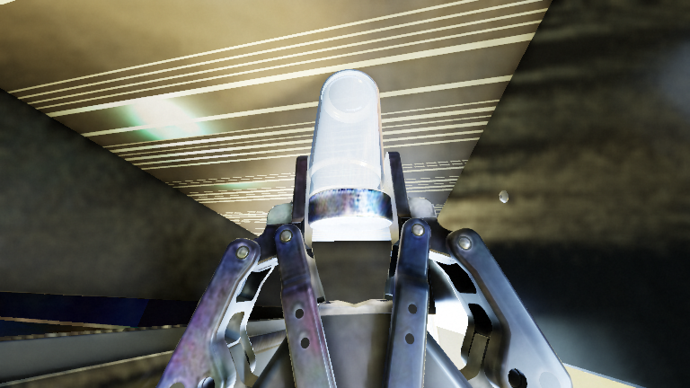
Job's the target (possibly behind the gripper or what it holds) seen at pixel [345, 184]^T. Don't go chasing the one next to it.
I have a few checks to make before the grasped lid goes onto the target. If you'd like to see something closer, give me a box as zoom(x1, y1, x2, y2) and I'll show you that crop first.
zoom(280, 120, 420, 260)
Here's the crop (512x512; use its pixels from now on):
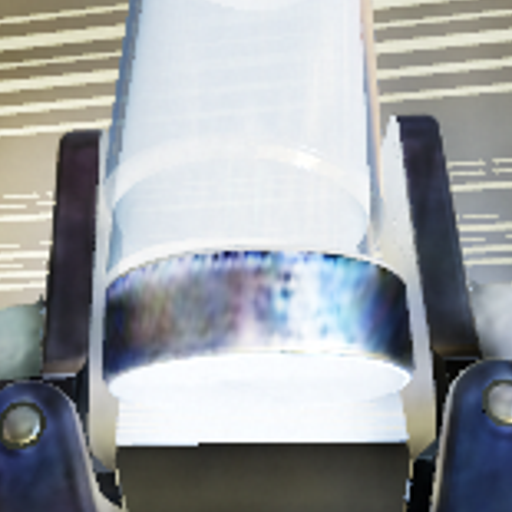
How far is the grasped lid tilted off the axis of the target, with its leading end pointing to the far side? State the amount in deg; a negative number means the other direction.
-10
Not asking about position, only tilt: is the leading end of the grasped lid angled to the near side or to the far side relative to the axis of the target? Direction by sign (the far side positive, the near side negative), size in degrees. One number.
-10
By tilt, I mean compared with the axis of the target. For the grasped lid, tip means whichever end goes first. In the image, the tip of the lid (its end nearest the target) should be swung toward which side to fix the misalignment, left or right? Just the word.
right
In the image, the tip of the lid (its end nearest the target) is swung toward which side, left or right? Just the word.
left
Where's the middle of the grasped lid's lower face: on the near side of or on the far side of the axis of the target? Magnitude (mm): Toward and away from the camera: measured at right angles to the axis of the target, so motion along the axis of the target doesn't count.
far side, 2.7 mm
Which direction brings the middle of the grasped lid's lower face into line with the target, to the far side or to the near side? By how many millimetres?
near side, 2.7 mm
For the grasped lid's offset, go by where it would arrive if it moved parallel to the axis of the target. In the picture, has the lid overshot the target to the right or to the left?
It has overshot to the right.
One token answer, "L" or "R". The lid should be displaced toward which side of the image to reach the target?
L
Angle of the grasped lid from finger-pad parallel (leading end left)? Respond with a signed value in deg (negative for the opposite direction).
-1
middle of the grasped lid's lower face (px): (254, 297)
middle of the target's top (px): (240, 237)
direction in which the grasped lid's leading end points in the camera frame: [-0.03, -0.94, 0.33]
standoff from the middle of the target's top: 8.7 mm
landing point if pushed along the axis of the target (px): (256, 247)
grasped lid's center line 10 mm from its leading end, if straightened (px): (252, 359)
